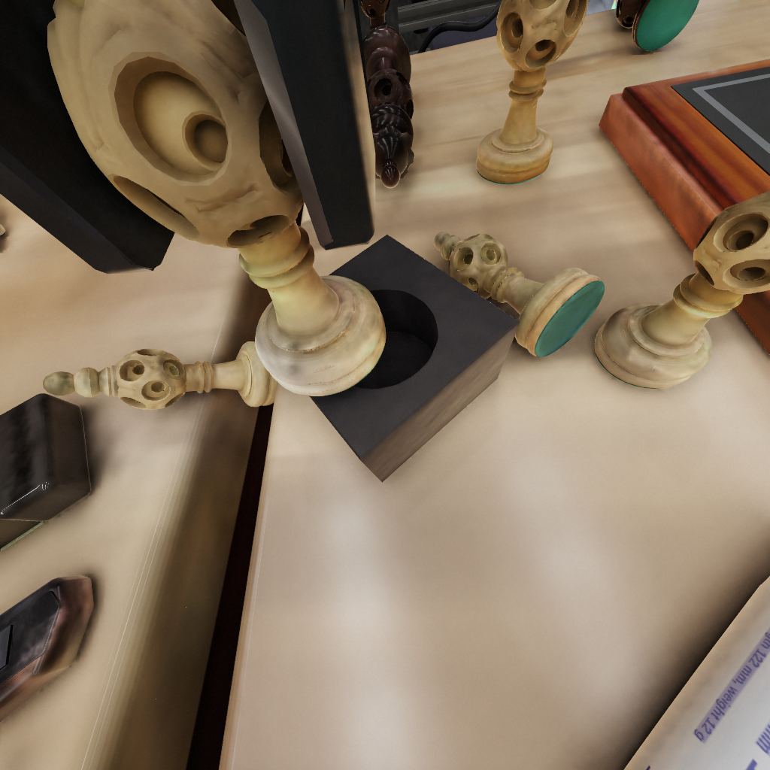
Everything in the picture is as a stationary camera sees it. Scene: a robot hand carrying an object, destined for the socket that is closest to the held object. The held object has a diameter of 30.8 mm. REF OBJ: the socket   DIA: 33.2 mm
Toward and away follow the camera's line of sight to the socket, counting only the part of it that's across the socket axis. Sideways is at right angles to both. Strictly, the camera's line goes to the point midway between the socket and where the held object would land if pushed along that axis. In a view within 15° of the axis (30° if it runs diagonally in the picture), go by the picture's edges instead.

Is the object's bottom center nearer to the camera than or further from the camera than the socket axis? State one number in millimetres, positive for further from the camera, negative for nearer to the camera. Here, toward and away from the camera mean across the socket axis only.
-1
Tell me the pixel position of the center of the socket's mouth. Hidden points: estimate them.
[376, 334]
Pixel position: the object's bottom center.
[327, 343]
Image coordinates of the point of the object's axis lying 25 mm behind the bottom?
[282, 263]
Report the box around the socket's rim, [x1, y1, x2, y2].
[318, 289, 437, 388]
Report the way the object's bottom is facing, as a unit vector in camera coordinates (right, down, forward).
[0.15, 0.46, 0.88]
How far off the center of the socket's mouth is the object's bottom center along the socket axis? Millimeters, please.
6 mm
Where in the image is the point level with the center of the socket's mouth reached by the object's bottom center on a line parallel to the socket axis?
[333, 355]
